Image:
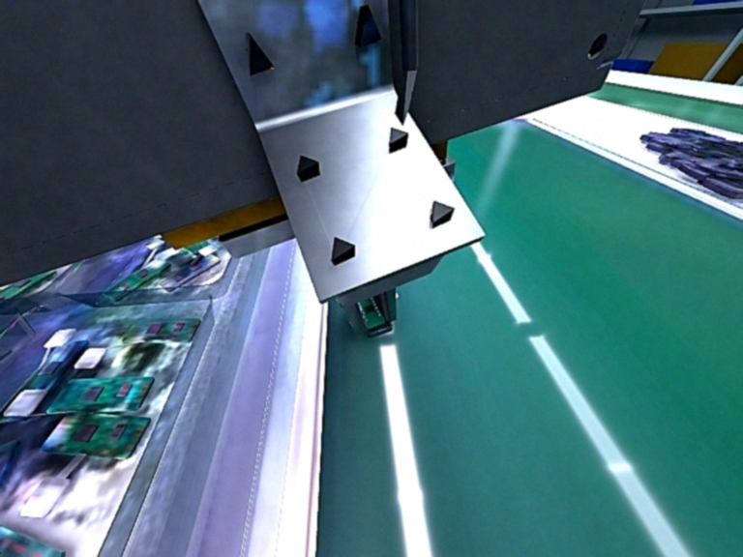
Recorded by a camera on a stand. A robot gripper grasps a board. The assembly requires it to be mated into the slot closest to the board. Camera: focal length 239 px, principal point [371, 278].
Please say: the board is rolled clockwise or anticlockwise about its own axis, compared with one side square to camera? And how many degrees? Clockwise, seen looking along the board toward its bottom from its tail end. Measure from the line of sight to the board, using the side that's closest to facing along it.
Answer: 5.9 degrees anticlockwise
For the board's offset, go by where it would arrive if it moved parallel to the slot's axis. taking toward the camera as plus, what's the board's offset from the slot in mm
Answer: +3 mm
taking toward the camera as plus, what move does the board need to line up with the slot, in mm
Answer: -3 mm
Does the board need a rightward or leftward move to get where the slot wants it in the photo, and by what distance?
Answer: Rightward, 2 mm
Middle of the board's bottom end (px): [368, 306]
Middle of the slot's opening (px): [370, 308]
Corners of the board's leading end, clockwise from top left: [352, 293], [368, 287], [386, 321], [367, 329]
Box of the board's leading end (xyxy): [352, 287, 386, 329]
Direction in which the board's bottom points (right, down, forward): [0.18, 0.69, 0.70]
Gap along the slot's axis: 6 mm
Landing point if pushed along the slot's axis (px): [368, 313]
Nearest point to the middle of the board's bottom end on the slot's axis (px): [371, 302]
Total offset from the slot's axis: 4 mm
